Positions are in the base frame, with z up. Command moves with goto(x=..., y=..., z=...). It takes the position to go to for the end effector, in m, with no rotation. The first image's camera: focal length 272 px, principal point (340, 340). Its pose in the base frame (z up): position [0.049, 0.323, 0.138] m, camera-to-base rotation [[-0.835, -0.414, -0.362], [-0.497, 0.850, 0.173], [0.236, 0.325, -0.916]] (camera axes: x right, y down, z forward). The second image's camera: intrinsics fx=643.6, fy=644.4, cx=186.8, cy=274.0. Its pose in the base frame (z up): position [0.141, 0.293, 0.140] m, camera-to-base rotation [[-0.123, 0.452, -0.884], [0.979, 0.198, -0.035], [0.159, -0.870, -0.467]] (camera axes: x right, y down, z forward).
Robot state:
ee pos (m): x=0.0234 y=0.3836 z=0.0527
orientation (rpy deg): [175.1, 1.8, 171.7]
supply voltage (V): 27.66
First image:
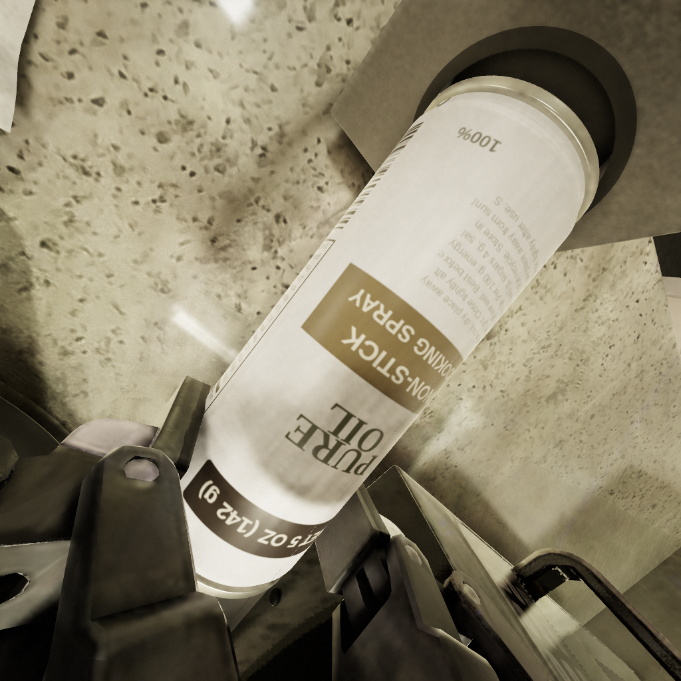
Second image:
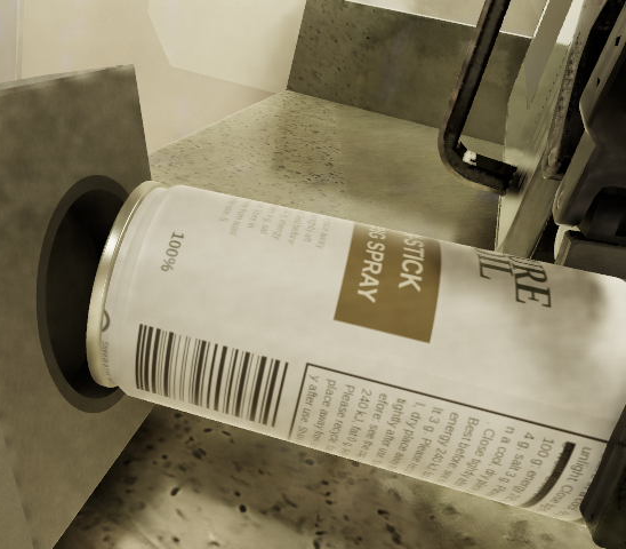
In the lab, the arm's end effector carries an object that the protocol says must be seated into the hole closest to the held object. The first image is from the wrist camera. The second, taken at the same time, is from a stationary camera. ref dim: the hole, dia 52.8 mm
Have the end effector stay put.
goto(x=0.0234, y=0.3836, z=0.0527)
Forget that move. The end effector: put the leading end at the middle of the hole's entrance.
goto(x=0.0205, y=0.3774, z=0.0466)
